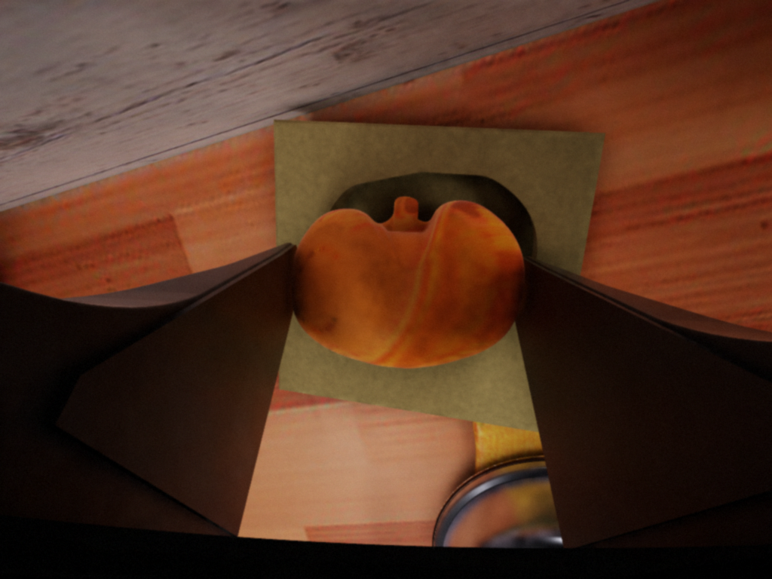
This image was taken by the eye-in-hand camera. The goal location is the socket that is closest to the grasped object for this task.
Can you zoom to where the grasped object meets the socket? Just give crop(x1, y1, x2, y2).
crop(260, 40, 640, 420)
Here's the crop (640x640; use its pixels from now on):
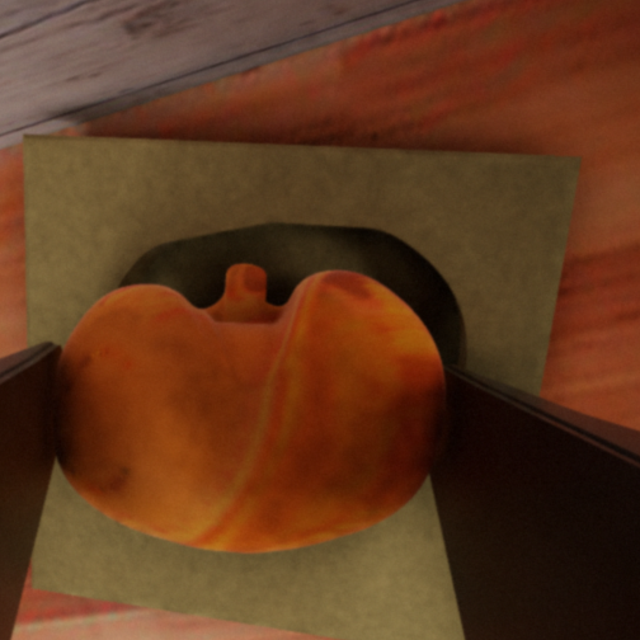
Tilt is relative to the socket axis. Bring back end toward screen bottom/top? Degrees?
Toward screen bottom, 3°
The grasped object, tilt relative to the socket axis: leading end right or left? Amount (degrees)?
14° left
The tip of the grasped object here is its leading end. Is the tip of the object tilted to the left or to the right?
The tip is tilted to the left.
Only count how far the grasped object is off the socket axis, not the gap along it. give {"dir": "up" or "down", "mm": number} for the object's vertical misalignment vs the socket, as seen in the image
{"dir": "down", "mm": 5.6}
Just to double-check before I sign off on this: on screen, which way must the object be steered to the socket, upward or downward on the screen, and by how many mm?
Upward, 5.6 mm
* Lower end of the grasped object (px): [245, 405]
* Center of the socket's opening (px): [274, 364]
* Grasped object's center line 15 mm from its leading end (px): [250, 425]
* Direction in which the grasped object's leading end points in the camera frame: [-0.01, -0.23, 0.97]
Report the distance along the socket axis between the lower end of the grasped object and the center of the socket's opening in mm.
Hard to tell when looking along the axis: roughly 0 to 15 mm. A side view would help.
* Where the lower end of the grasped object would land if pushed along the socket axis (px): [253, 393]
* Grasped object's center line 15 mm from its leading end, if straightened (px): [227, 430]
